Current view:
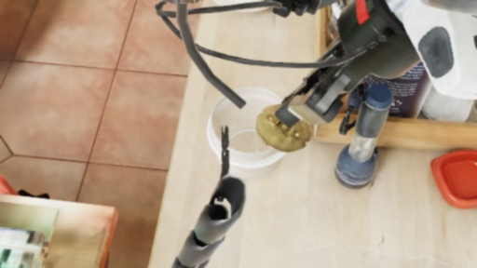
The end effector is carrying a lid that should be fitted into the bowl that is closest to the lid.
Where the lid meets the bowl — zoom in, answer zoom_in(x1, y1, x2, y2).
zoom_in(170, 0, 430, 260)
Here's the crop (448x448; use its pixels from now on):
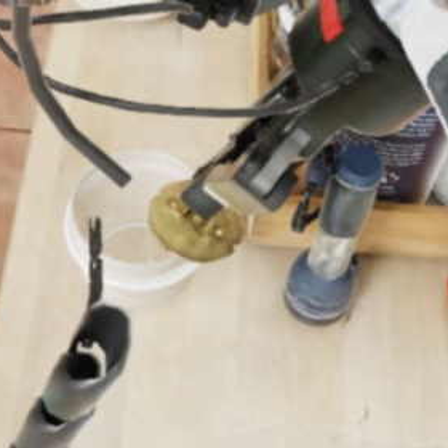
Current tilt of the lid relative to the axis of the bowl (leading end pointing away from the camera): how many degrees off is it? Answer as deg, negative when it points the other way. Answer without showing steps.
-1.8
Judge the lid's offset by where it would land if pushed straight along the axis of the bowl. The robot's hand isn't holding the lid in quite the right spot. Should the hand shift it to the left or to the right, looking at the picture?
It should shift it to the left.
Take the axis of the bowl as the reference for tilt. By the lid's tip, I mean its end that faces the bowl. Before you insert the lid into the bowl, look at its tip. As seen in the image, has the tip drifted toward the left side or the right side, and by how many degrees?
The left side, 9.6 degrees
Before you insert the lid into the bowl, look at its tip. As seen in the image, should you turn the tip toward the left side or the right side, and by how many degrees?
The right side, 9.6 degrees
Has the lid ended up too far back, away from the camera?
No
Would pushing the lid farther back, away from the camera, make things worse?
No
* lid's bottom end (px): (196, 221)
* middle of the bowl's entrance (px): (140, 205)
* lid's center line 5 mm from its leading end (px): (198, 216)
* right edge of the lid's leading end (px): (244, 229)
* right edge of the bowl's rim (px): (208, 210)
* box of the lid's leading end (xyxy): [147, 181, 243, 263]
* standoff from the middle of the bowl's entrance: 6 mm
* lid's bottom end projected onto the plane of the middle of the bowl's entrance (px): (195, 226)
